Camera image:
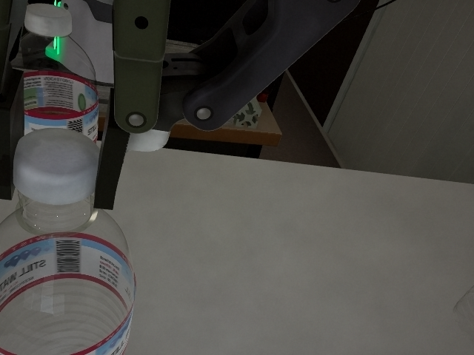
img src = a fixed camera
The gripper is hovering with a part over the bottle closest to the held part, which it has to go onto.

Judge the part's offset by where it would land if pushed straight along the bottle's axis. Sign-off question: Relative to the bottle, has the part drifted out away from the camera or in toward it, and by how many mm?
Out away from the camera, 2 mm

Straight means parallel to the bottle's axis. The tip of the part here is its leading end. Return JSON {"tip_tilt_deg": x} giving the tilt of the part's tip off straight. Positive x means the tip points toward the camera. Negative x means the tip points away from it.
{"tip_tilt_deg": -4}

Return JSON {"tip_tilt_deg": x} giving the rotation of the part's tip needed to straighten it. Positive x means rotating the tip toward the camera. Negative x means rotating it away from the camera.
{"tip_tilt_deg": 4}

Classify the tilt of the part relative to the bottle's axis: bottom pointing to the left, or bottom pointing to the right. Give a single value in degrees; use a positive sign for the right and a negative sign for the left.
-4

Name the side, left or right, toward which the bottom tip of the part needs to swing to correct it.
right
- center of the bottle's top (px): (57, 188)
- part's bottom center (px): (57, 175)
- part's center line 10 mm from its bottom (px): (59, 154)
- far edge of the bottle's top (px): (57, 168)
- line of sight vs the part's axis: 46 degrees
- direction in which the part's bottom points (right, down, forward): [-0.33, 0.72, 0.61]
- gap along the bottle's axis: 4 mm
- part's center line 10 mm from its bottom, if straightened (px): (57, 153)
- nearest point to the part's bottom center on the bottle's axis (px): (57, 179)
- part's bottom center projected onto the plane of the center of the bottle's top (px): (58, 184)
